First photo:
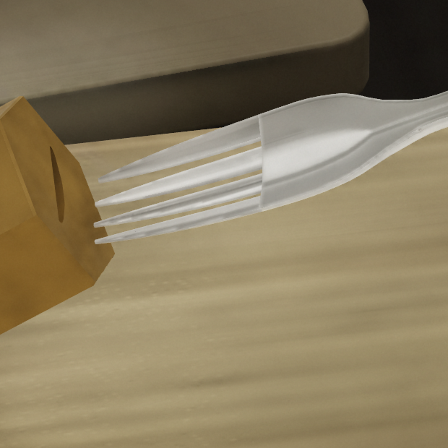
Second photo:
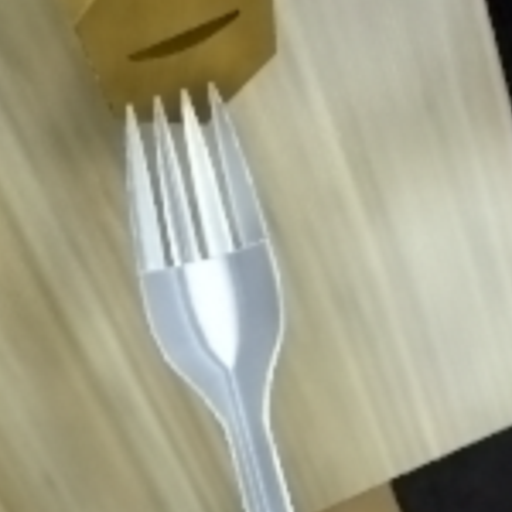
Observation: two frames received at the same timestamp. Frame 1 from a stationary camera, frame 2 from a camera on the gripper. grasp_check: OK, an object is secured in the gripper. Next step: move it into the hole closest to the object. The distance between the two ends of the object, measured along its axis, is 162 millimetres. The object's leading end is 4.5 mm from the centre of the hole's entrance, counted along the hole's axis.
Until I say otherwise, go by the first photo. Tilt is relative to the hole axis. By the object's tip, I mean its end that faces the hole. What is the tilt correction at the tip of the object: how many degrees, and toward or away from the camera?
3.6° toward the camera
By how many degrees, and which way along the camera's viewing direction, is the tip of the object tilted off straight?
3.6° away from the camera
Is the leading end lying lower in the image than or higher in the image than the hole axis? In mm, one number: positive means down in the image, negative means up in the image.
+8
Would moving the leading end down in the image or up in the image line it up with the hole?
Up
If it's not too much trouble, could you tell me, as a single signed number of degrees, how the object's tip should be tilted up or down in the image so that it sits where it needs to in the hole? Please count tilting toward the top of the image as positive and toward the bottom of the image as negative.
-11.3°
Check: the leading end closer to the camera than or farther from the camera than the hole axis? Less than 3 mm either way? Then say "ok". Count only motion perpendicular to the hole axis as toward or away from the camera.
ok
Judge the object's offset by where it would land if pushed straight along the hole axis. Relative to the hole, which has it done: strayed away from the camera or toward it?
toward
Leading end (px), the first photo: (94, 213)
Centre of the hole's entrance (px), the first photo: (58, 187)
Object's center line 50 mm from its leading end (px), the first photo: (332, 145)
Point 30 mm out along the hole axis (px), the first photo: (189, 117)
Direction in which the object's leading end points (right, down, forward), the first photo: [-0.91, 0.26, 0.33]
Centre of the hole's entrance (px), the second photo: (185, 40)
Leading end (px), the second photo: (169, 92)
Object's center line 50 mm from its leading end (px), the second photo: (221, 328)
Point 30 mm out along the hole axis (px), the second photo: (241, 163)
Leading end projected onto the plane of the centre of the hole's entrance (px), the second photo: (161, 75)
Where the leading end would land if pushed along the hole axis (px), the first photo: (74, 224)
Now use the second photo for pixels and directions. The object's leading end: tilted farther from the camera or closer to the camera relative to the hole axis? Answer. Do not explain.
Closer
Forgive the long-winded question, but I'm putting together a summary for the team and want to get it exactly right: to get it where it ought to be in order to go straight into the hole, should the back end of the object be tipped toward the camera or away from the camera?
Toward
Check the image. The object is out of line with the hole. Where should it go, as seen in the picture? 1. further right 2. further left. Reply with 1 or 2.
1
